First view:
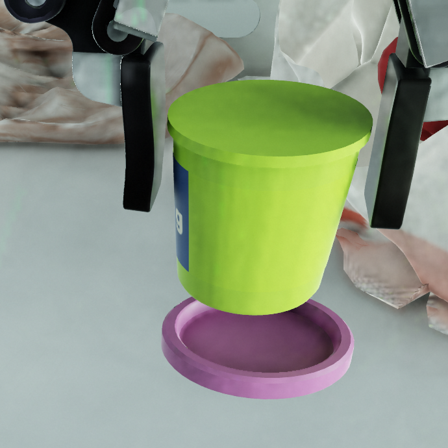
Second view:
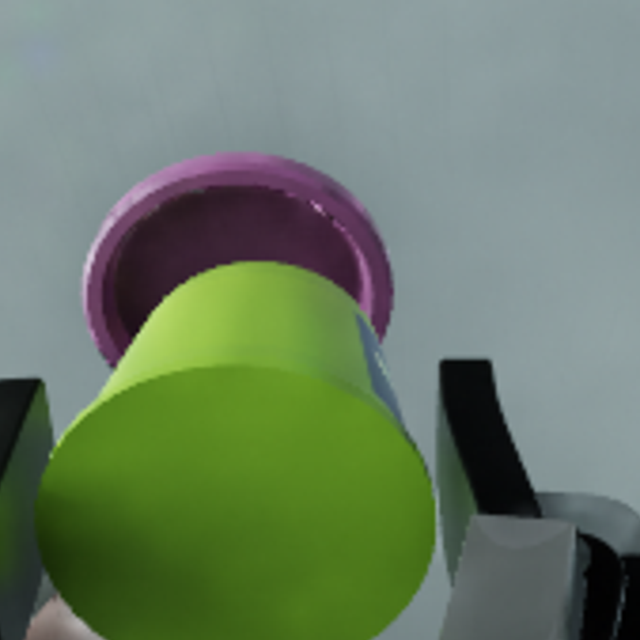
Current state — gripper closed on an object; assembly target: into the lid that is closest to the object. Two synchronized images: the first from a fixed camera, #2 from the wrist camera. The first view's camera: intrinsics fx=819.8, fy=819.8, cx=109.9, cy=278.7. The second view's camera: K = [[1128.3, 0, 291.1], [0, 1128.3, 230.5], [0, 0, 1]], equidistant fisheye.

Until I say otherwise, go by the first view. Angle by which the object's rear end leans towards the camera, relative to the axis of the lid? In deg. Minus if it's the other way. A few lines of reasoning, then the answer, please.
If it were straight, the object would be seen about 62° from end-on
It's seen about 56° from end-on
Its rear end leans 62 - 56 = 6° nearer to the camera, so its leading end points further from the camera
=> +6
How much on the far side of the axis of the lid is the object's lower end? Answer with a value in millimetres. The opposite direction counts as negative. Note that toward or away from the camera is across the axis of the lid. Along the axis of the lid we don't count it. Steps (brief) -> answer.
The first view: leading end at [247, 276], lid at [256, 328]
The second view: leading end at [258, 367], lid at [236, 302]
Let g be the gap along the axis, d the offset away from the first view's camera, and s the offset to the right in the first view
s ≈ -3.4 mm
In the first view it looks 13.6 mm out along the axis: 0.85 g + 0.52 d = 13.6
In the second view it looks 9.7 mm out along the axis: 0.47 g + 0.88 d + 0.12 s = 9.7
Solving: g = 13.3 mm, d = 4.4 mm
=> +4.4
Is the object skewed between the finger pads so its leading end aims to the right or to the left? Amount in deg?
0°
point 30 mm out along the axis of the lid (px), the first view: [265, 227]
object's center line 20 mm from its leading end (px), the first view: [253, 211]
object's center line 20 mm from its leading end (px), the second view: [254, 428]
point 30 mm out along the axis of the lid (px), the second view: [229, 403]
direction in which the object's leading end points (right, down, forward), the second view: [0.00, -0.31, 0.95]
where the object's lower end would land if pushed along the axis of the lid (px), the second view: [259, 326]
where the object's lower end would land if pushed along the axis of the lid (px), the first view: [244, 318]
